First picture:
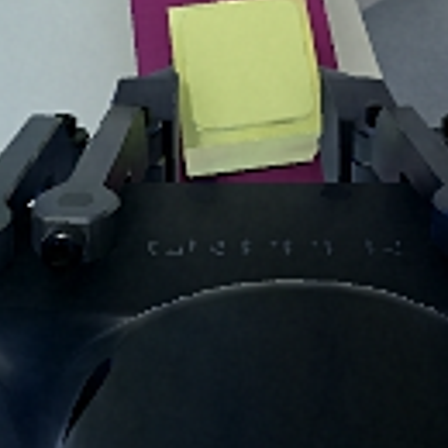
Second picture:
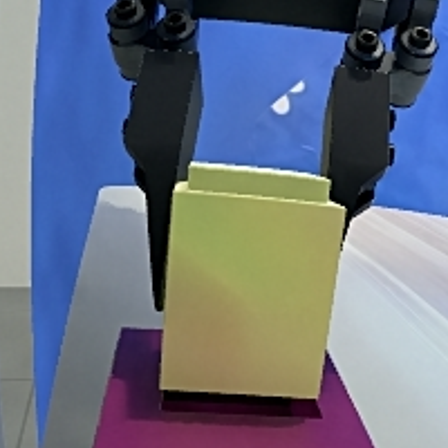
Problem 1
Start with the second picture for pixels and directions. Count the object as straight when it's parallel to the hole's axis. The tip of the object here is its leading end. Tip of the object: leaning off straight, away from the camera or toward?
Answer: Toward

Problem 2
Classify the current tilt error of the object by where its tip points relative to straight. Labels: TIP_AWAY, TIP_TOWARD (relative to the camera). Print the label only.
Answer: TIP_TOWARD

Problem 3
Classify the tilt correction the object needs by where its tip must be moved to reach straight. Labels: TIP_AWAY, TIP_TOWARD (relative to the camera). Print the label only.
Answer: TIP_AWAY

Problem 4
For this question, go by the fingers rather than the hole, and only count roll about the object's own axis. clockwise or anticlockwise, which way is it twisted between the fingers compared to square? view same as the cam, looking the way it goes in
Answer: anticlockwise

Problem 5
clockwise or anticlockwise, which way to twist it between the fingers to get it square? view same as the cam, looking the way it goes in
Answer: clockwise
